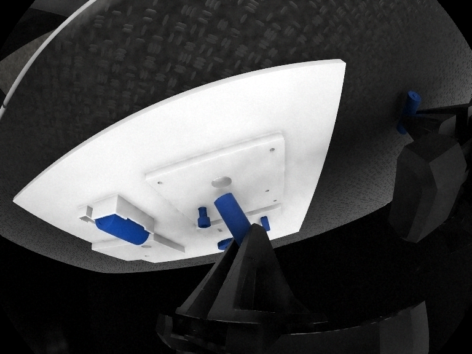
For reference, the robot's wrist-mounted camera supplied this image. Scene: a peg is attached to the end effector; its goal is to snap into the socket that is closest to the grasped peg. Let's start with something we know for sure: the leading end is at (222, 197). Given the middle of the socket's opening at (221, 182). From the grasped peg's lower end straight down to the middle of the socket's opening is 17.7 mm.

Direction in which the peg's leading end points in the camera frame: [-0.51, -0.81, 0.29]
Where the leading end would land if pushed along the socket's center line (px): (219, 179)

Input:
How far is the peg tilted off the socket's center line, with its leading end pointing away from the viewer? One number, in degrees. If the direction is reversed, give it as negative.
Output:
-14

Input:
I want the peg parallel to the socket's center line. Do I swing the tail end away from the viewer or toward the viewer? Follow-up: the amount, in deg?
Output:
14 degrees toward

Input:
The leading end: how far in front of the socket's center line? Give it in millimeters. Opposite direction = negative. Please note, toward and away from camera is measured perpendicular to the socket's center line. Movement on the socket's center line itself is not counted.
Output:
6

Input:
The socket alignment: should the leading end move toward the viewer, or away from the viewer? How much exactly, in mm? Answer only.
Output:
6 mm away

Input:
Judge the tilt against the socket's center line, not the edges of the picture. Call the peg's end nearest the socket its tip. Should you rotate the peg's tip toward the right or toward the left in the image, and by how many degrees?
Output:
Toward the right, 19°

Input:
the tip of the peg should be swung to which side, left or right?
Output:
right
